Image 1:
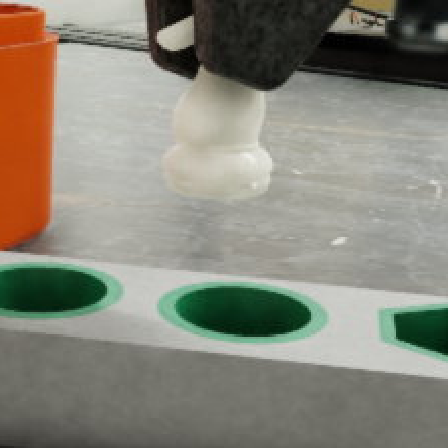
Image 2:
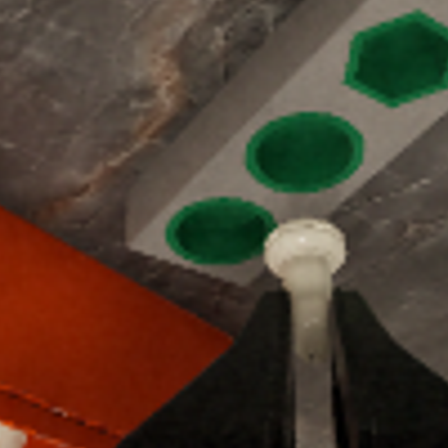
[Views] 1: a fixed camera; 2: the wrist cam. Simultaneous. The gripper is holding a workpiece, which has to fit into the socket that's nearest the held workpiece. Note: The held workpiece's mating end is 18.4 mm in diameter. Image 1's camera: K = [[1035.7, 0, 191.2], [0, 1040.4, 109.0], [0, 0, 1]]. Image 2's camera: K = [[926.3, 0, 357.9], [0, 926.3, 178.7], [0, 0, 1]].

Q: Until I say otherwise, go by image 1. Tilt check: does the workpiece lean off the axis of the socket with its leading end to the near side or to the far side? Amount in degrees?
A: 0 degrees

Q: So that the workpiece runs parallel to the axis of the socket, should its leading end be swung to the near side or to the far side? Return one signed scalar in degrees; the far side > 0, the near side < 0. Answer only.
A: 0
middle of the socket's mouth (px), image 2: (305, 154)
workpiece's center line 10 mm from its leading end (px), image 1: (218, 128)
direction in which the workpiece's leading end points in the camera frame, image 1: [-0.03, 0.99, 0.16]
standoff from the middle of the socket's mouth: 21.5 mm
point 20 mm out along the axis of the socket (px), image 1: (250, 196)
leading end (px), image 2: (304, 239)
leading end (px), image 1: (217, 187)

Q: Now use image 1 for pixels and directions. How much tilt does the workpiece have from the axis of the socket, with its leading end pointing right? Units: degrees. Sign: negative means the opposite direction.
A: 2
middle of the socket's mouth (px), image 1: (242, 309)
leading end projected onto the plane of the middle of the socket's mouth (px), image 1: (209, 309)
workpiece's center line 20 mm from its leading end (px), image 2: (311, 314)
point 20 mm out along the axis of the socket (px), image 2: (313, 219)
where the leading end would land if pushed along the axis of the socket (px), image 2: (295, 169)

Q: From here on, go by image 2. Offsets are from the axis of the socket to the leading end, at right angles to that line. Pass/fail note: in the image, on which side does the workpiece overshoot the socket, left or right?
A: Left

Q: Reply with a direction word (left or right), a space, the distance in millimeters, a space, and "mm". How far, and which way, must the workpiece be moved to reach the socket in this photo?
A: right 2.7 mm
